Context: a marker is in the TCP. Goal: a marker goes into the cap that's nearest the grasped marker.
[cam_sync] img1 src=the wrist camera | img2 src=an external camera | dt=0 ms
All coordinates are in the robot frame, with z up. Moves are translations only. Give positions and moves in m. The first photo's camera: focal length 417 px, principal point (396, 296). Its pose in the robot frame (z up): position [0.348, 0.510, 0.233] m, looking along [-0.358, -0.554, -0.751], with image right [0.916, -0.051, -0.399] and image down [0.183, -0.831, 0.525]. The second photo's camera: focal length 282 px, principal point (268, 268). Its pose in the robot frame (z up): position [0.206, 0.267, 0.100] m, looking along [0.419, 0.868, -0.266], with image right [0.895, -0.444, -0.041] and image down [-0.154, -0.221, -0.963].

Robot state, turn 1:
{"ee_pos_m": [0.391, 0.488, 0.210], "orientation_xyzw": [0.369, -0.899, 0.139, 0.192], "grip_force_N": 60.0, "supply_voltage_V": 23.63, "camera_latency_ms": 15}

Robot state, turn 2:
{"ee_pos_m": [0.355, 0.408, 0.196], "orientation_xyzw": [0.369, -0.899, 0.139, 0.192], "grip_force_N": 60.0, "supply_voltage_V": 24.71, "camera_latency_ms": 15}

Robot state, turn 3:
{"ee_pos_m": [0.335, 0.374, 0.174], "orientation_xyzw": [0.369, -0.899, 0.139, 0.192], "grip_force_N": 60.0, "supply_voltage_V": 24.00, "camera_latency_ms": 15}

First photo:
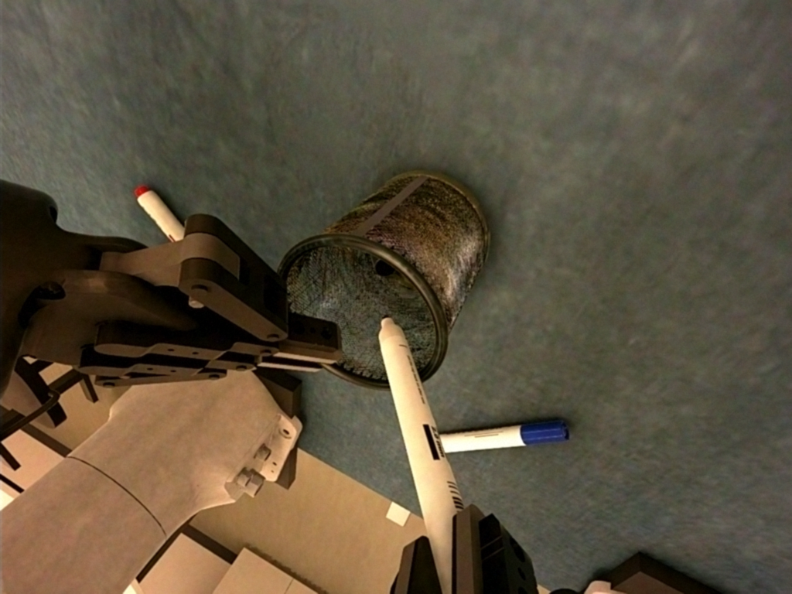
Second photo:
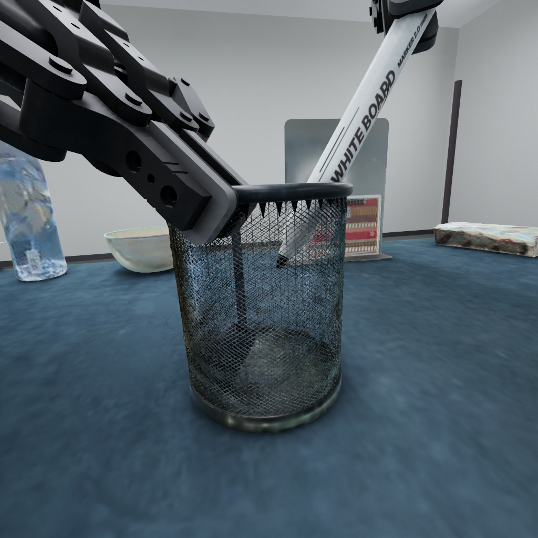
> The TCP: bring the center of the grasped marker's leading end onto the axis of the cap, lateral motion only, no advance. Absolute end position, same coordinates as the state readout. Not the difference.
[0.341, 0.385, 0.171]
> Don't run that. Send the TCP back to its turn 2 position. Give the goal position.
[0.355, 0.408, 0.196]
